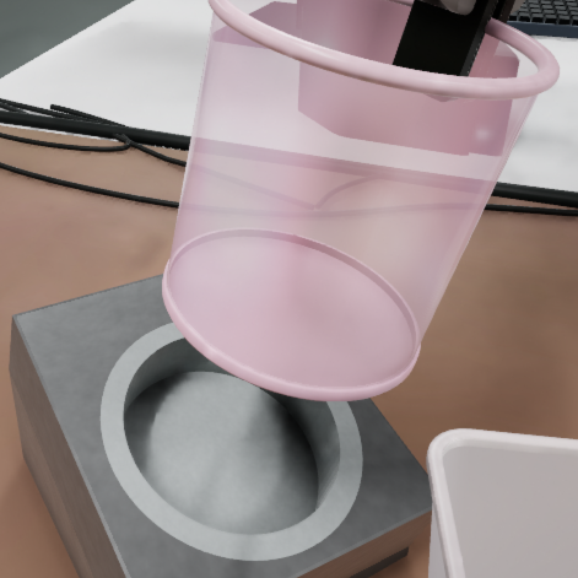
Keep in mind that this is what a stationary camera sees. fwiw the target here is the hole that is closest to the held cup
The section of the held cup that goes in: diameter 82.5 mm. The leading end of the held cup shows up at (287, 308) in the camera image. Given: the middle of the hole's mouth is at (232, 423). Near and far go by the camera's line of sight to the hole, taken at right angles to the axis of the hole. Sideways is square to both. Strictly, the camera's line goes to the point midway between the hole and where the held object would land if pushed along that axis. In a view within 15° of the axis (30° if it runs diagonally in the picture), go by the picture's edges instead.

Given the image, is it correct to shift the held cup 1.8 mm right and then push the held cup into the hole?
Not yet. That move goes the wrong way. Tilt the held cup's rear end 5° right and 12° closer to the camera, pivoting on its leading end. Shift the held cup 1.8 mm left. Then slide it straight in.
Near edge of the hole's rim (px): (190, 519)
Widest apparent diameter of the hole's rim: 228 px
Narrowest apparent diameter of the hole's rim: 187 px
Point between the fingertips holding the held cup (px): (431, 90)
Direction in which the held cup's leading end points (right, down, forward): [-0.16, 0.87, 0.48]
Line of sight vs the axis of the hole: 34°
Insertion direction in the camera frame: [-0.15, 0.74, 0.66]
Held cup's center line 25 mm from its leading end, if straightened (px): (310, 255)
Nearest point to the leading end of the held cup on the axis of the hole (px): (281, 306)
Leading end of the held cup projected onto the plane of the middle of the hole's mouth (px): (236, 425)
